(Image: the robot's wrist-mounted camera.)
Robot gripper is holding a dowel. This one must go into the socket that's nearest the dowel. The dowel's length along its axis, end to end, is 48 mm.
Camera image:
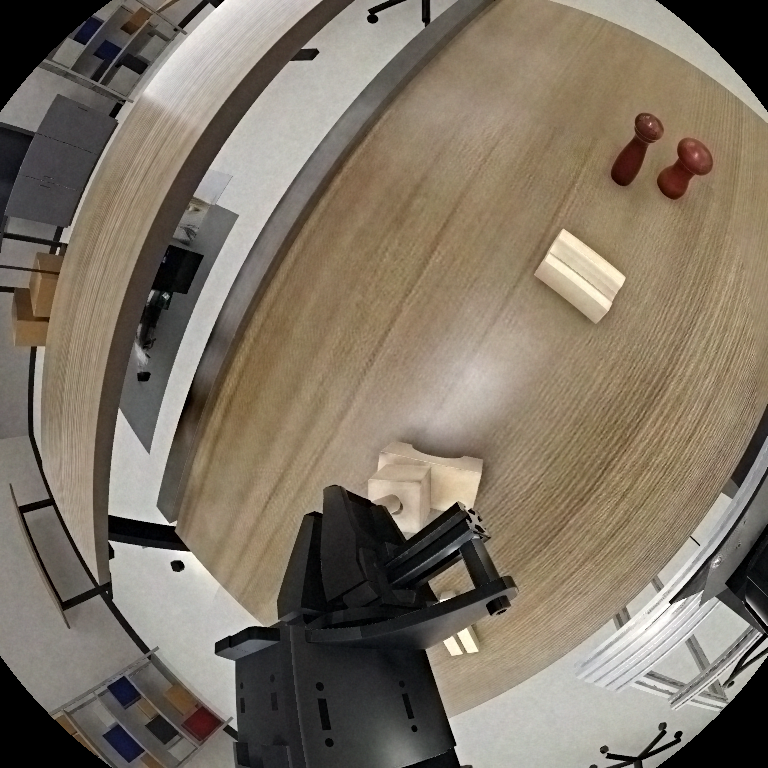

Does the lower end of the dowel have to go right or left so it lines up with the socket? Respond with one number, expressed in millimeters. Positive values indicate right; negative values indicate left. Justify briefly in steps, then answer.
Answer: Leading end at [392, 502], socket at [394, 507]
Gap along the axis ≈ 5.6 mm
Pushed straight in, it lands at [395, 498]
Its miss has a component of 1.5 px right
Scale that way ≈ 1.83 px/mm
Offset = 1.5 / 1.83 = 0.8 mm
=> -0.8

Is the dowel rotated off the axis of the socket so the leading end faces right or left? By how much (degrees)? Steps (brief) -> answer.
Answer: Leading end at [392, 502]
10 mm back along its center line: [383, 506]
If it were straight, that would be at [386, 510]
The difference has a component of 2.8 px left
At about 1.98 px/mm, that's 2.8 / 1.98 = 1.4 mm
Its tail end leans asin(1.4 / 10) = 8° that way, so its leading end points right
=> 8° right

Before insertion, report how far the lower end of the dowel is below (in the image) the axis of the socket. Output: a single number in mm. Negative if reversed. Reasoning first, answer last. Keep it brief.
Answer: Leading end at [392, 502], socket at [394, 507]
Gap along the axis ≈ 5.6 mm
Pushed straight in, it lands at [395, 498]
Its miss has a component of 8.4 px up in the image
Scale that way ≈ 1.69 px/mm
Offset = 8.4 / 1.69 = 5.0 mm
=> -5.0

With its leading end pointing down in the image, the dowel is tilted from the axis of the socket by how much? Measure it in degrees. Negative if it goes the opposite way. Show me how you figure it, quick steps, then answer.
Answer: Leading end at [392, 502]
10 mm back along its center line: [383, 506]
If it were straight, that would be at [386, 510]
The difference has a component of 3.3 px up in the image
At about 1.83 px/mm, that's 3.3 / 1.83 = 1.8 mm
Its tail end leans asin(1.8 / 10) = 10° that way, so its leading end points down in the image
=> 10

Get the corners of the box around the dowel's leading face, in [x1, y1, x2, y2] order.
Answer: [384, 494, 400, 511]

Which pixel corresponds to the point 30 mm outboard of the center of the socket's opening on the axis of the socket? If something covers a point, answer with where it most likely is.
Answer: [374, 532]

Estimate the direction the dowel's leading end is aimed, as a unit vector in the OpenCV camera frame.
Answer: [0.45, 0.14, 0.88]

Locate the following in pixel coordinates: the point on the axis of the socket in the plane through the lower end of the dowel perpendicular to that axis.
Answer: [390, 511]
